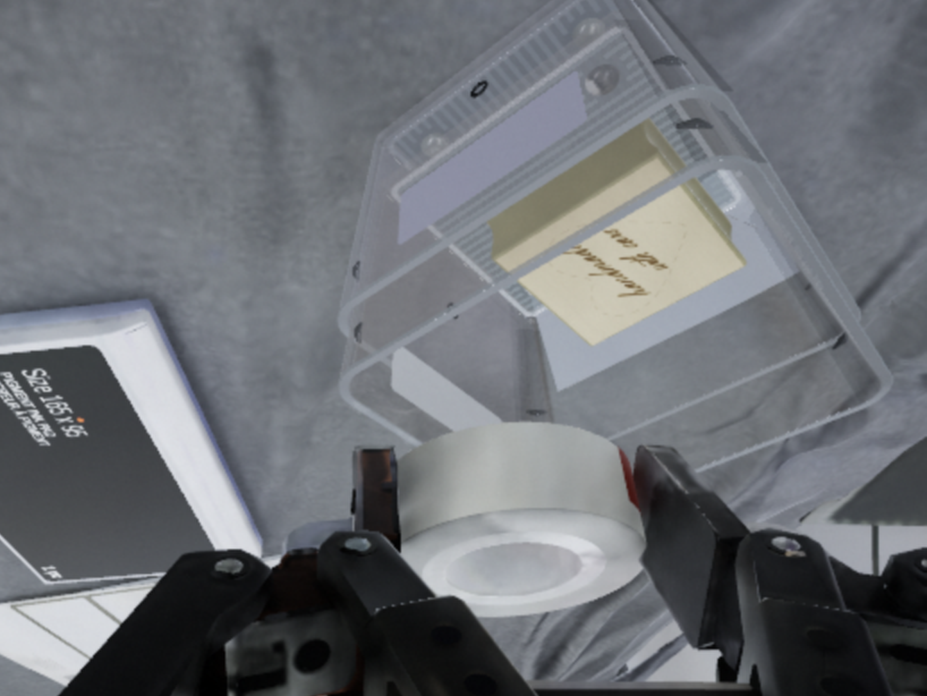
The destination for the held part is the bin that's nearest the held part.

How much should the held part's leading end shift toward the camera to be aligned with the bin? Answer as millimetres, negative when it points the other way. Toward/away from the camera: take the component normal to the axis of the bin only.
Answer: -11.6

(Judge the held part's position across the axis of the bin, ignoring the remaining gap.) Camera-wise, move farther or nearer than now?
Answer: Farther

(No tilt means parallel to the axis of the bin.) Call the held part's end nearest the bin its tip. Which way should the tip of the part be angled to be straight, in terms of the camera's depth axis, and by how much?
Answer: Away from the camera, 1.9°

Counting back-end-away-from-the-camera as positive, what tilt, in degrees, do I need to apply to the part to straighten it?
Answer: -1.9 degrees
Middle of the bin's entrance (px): (617, 390)
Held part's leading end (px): (502, 488)
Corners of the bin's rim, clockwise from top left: (334, 386), (733, 153), (890, 393), (550, 525)
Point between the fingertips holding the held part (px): (510, 488)
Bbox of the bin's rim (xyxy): [334, 153, 890, 525]
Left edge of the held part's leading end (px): (383, 506)
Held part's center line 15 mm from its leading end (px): (510, 552)
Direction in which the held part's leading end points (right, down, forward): [-0.01, -0.83, 0.55]
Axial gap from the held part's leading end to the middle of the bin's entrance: 27.8 mm
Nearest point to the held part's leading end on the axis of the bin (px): (643, 491)
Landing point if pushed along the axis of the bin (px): (488, 386)
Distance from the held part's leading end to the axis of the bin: 31.1 mm
